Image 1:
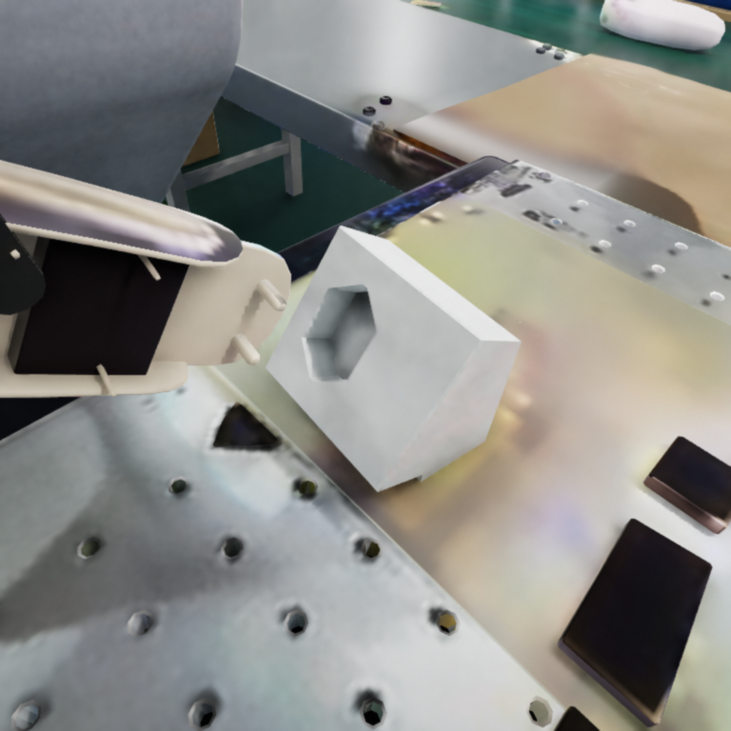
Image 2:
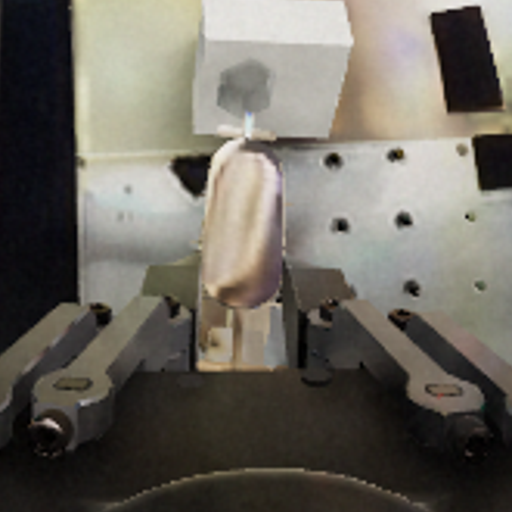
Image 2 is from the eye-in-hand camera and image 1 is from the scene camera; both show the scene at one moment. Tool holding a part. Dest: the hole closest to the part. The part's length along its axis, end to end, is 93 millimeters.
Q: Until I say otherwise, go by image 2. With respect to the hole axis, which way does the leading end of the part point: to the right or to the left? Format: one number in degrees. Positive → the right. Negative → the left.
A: 6

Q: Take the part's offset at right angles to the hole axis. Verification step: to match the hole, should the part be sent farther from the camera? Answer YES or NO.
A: YES

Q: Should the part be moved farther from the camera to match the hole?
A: Yes

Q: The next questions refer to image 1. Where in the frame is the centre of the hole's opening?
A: (337, 334)

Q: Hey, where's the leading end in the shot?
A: (280, 313)

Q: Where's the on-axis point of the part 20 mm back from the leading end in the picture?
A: (198, 303)

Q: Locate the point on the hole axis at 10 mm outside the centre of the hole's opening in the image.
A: (310, 333)

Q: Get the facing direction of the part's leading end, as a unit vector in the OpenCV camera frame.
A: [0.66, 0.02, 0.75]

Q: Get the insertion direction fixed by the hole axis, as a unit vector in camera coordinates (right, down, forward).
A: [0.59, -0.02, 0.81]

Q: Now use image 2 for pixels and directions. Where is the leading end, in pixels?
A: (245, 126)

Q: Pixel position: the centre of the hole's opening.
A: (246, 89)

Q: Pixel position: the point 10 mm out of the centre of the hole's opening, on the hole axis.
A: (248, 111)

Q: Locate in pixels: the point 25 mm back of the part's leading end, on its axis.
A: (242, 190)

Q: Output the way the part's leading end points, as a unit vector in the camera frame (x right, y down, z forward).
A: [0.04, -0.68, 0.73]

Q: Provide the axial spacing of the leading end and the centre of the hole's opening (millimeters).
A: 20.4

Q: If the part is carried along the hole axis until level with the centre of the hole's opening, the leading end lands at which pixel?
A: (241, 81)

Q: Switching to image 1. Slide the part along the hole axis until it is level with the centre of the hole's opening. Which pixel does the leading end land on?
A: (338, 318)
